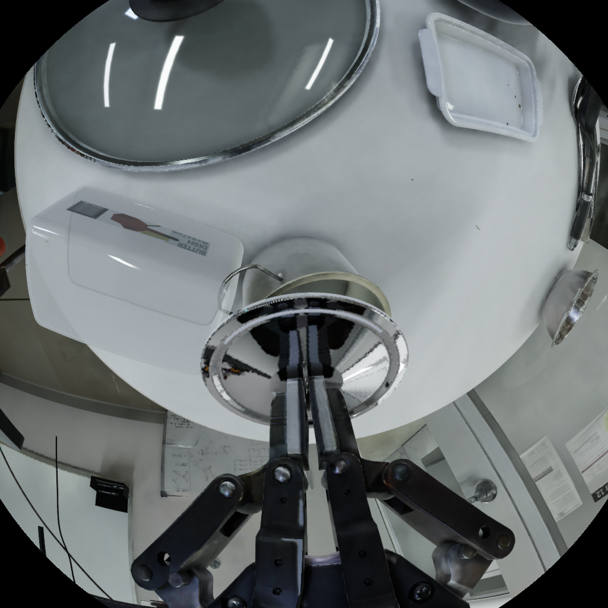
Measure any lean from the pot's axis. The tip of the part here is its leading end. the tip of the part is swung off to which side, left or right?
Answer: right
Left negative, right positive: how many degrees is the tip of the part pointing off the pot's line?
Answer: 9°
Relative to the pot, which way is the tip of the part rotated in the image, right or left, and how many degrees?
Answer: Right, 9 degrees
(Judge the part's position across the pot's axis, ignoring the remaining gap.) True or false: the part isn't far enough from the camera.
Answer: True
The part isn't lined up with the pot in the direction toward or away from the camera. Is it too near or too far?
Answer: Too near
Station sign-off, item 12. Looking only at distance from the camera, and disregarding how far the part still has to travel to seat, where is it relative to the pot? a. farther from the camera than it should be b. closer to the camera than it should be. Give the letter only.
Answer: b
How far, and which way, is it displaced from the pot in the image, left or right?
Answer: 13.3 mm left
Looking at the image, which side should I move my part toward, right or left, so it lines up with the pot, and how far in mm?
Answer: Right, 13.3 mm
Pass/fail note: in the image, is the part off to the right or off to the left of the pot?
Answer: Off to the left
